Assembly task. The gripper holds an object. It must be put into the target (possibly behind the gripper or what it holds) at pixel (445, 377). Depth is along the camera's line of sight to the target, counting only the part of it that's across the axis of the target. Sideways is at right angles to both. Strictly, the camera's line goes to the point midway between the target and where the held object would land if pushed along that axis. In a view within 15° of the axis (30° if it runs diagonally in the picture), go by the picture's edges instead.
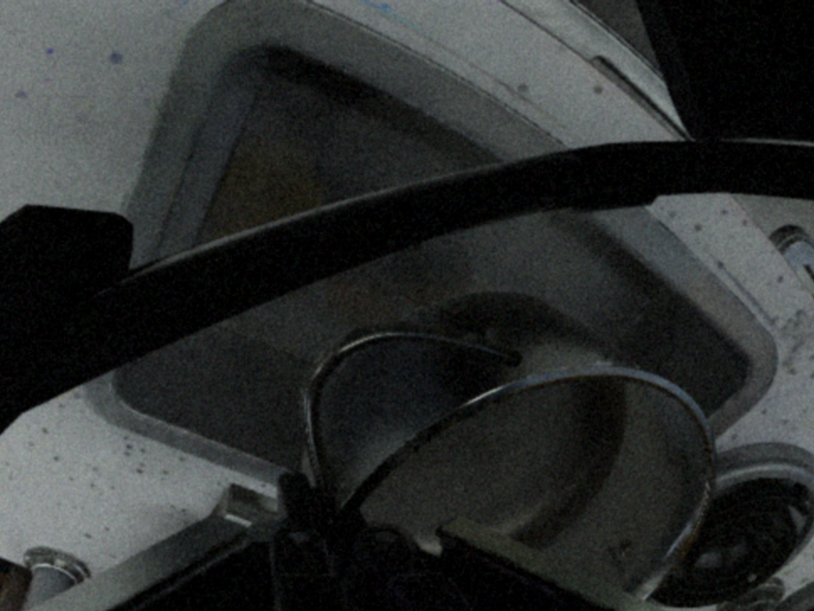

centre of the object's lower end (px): (462, 438)
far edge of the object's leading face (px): (476, 533)
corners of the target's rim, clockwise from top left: (240, 28), (759, 374), (521, 565), (105, 401)
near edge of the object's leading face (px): (436, 308)
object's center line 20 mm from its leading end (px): (483, 475)
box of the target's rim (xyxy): [105, 28, 759, 565]
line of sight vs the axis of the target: 40 degrees
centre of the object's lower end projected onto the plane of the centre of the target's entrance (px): (455, 391)
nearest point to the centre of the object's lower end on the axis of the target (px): (453, 423)
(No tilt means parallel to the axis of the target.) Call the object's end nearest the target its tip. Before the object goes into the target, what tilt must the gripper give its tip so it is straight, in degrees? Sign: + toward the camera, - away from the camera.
+5°
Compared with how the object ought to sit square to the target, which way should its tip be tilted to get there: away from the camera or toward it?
Toward it
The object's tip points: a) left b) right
a
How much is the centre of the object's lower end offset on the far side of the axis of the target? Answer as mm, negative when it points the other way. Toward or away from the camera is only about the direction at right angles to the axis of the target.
7.8
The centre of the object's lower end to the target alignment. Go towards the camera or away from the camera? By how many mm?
7.8 mm towards
